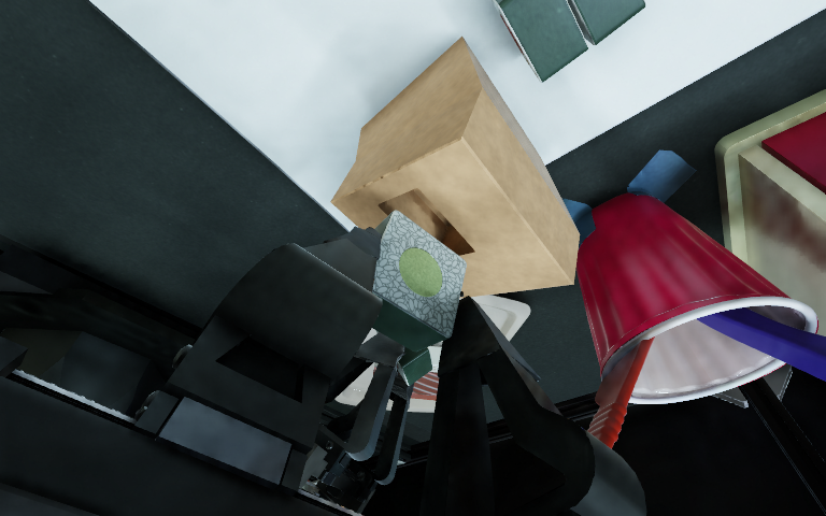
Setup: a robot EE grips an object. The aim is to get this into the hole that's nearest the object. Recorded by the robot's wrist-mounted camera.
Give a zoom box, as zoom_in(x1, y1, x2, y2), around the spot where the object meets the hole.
zoom_in(330, 60, 630, 360)
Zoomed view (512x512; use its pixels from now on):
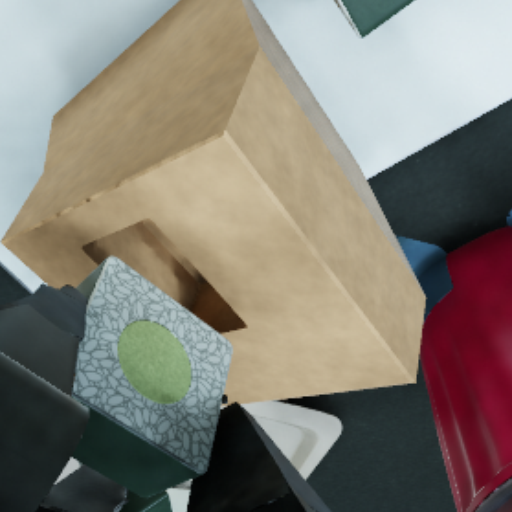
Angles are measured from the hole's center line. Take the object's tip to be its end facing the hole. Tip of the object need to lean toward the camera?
Yes
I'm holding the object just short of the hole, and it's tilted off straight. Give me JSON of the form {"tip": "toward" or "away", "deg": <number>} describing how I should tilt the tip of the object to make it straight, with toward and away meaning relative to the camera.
{"tip": "toward", "deg": 8}
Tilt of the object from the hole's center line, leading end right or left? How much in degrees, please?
left, 2°
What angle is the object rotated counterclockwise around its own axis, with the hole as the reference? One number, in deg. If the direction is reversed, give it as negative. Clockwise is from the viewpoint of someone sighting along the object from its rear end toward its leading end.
14
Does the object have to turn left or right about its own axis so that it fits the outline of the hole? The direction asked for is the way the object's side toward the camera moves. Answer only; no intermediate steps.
right
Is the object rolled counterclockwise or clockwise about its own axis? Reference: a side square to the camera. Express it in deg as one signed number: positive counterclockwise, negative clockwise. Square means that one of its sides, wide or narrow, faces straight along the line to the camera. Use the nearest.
-23
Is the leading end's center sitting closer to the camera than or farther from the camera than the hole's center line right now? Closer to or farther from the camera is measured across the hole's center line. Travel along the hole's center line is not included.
closer
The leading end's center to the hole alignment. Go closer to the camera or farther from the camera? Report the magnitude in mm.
farther, 4.1 mm
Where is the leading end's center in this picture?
(149, 319)
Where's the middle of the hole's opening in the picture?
(165, 287)
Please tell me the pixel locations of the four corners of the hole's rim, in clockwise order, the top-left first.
(79, 247), (149, 217), (249, 327), (177, 343)
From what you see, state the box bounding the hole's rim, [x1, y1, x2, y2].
[79, 217, 249, 343]
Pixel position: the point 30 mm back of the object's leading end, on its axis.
(112, 421)
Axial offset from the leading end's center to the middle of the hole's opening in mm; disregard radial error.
13.4 mm
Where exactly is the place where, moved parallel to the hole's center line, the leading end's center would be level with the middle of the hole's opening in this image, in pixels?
(166, 277)
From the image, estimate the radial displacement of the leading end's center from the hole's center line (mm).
4.1 mm
